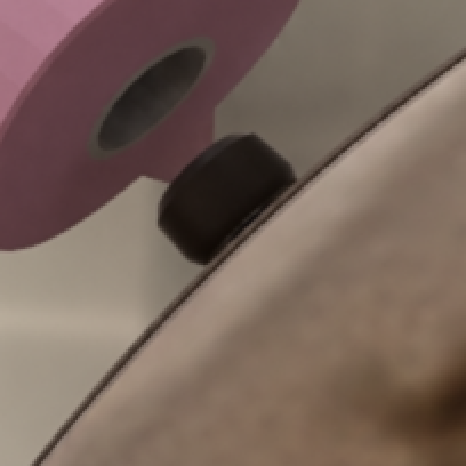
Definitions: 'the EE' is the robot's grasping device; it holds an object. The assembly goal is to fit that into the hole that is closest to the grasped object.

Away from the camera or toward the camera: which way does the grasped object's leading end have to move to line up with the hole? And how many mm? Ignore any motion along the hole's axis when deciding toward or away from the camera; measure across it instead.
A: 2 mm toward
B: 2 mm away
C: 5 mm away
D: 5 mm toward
C

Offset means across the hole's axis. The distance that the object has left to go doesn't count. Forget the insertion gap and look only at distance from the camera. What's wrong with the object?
Too close to the camera.

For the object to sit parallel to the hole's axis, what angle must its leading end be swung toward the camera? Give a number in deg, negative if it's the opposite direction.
0

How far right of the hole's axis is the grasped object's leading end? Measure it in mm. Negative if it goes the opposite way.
-4

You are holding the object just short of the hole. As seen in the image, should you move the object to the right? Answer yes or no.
Yes

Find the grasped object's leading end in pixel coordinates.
(197,171)

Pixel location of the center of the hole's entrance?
(152,99)

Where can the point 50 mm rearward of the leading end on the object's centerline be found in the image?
(421,407)

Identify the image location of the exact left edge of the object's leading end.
(152,217)

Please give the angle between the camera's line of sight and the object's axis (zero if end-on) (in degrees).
78 deg

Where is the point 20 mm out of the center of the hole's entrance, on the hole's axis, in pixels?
(241,180)

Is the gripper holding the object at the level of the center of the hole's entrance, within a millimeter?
No

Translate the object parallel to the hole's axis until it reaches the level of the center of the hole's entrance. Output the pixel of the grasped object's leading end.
(128,109)

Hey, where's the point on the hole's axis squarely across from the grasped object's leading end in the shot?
(218,159)
